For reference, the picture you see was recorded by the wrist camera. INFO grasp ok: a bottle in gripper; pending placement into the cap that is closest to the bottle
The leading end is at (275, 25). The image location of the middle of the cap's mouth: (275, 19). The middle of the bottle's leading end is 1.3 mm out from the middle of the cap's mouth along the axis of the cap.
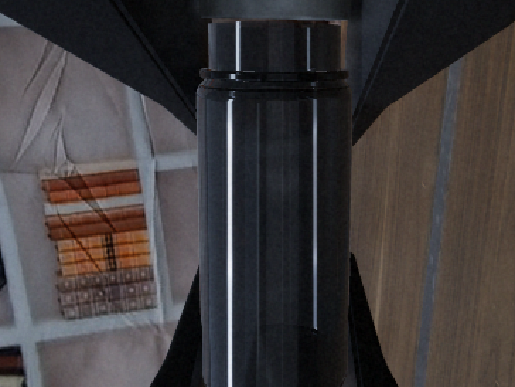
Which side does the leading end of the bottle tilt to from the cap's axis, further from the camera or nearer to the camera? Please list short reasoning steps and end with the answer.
If it were straight, the bottle would be seen about 90° from end-on
It's seen about 88° from end-on
Its rear end leans 90 - 88 = 2° nearer to the camera, so its leading end points further from the camera
Answer: Further
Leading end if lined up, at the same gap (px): (275, 24)
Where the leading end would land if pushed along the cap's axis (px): (275, 19)
